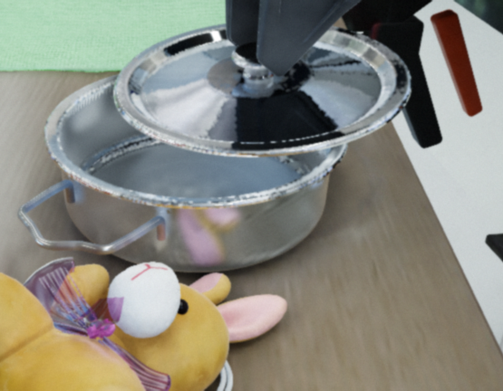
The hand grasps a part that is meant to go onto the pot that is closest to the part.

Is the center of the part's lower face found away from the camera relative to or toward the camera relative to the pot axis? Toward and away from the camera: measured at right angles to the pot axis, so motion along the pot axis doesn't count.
away
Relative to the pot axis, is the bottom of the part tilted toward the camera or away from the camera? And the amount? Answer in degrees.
away, 3 deg
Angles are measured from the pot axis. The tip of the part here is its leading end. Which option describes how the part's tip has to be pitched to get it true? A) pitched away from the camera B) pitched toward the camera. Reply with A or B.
B
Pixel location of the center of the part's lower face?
(258, 85)
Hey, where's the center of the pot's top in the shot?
(195, 122)
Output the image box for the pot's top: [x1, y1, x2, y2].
[42, 64, 348, 204]
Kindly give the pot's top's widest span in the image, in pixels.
306 px
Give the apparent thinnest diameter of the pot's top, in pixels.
140 px
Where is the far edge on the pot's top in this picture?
(202, 63)
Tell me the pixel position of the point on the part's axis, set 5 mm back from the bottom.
(258, 71)
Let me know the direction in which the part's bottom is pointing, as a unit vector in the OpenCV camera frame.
[0.09, 0.82, 0.57]
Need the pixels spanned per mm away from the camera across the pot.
1.4
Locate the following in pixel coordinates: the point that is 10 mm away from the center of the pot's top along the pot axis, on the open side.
(195, 94)
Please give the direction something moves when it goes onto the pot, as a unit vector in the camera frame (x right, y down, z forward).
[0.01, 0.84, 0.54]
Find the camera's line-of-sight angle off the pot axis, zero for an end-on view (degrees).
63 deg
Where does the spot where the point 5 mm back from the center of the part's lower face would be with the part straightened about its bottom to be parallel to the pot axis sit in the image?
(259, 71)
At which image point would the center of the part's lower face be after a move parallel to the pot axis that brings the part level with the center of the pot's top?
(257, 104)
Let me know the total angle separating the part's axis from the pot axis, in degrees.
5 deg
